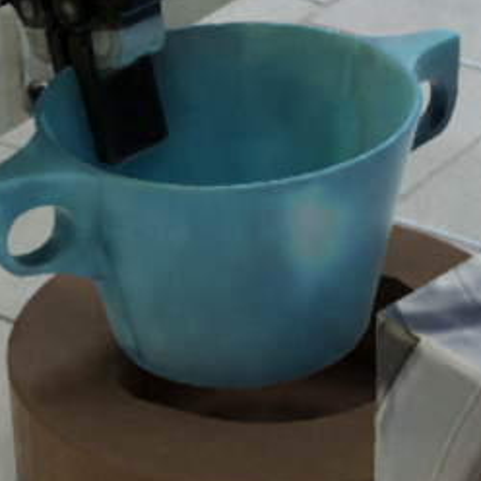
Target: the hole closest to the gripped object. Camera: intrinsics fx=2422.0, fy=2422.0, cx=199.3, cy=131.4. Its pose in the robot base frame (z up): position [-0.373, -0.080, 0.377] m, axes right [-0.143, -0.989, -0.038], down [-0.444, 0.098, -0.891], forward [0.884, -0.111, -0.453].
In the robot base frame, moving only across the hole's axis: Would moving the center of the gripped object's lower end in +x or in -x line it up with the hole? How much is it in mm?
-x, 2.8 mm
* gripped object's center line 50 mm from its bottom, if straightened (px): [234, 156]
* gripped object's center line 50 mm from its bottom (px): [231, 155]
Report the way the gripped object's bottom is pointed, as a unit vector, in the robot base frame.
[-0.01, -0.01, -1.00]
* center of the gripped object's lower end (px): [240, 323]
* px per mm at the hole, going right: 3.8
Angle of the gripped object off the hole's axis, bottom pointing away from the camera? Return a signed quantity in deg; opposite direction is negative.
-1
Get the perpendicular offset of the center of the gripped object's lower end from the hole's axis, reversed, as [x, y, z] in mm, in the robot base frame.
[-2.8, -7.5, 0.0]
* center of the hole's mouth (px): [271, 336]
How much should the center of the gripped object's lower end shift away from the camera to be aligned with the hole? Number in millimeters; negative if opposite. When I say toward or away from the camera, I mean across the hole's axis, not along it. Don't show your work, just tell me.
-1.7
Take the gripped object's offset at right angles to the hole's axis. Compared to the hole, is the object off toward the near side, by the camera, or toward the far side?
Toward the far side, 1.7 mm.
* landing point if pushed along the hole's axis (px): [241, 333]
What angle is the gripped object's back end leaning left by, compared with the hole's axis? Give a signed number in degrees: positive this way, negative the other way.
1
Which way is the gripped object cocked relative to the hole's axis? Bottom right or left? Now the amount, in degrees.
right, 1 degree
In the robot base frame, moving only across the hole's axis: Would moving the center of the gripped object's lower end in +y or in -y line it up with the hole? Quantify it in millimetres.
-y, 7.5 mm
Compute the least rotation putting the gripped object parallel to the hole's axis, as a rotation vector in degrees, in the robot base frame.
[1, -1, 0]
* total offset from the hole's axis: 8.0 mm
